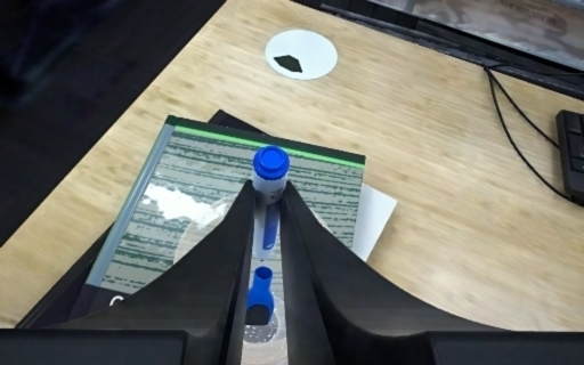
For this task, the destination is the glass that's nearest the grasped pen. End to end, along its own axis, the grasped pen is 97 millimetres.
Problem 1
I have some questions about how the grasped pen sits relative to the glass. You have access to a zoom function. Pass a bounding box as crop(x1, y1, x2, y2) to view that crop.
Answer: crop(110, 95, 380, 365)
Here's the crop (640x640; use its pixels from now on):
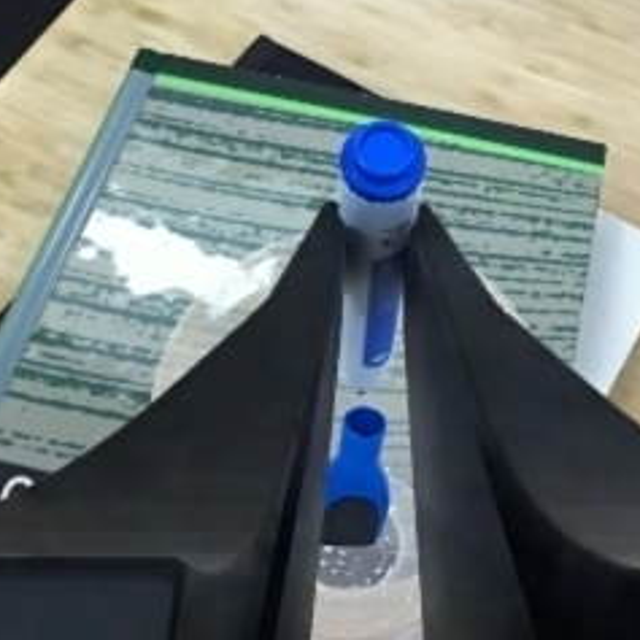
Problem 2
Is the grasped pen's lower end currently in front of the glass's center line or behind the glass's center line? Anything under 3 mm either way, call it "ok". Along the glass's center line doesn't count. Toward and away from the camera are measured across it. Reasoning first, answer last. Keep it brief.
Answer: Bottom at (361, 389), glass at (351, 394)
Gap along the axis ≈ 4.6 mm
Pushed straight in, it lands at (360, 398)
Its miss has a component of 3.4 px toward the viewer
Scale that way ≈ 4.7 px/mm
Offset = 3.4 / 4.7 = 0.7 mm
Answer: ok
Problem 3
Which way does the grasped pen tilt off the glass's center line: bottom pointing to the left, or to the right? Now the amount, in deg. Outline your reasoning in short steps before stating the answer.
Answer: Bottom at (361, 389)
50 mm back along its center line: (370, 295)
If it were straight, that would be at (364, 264)
The difference has a component of 6.2 px to the right
At about 6.45 px/mm, that's 6.2 / 6.45 = 1.0 mm
Its top leans asin(1.0 / 50) = 1° that way, so its bottom points to the left
Answer: 1° left
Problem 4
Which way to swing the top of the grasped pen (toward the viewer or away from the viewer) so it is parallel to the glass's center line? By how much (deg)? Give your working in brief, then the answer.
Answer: Bottom at (361, 389)
50 mm back along its center line: (370, 295)
If it were straight, that would be at (364, 264)
The difference has a component of 30.4 px toward the viewer
At about 5.67 px/mm, that's 30.4 / 5.67 = 5.4 mm
Its top leans asin(5.4 / 50) = 6° that way, so its bottom points away from the viewer
Answer: 6° away
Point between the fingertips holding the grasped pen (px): (371, 221)
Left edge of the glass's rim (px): (162, 394)
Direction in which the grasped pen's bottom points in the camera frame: [-0.09, 0.44, 0.89]
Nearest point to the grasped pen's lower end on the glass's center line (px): (352, 385)
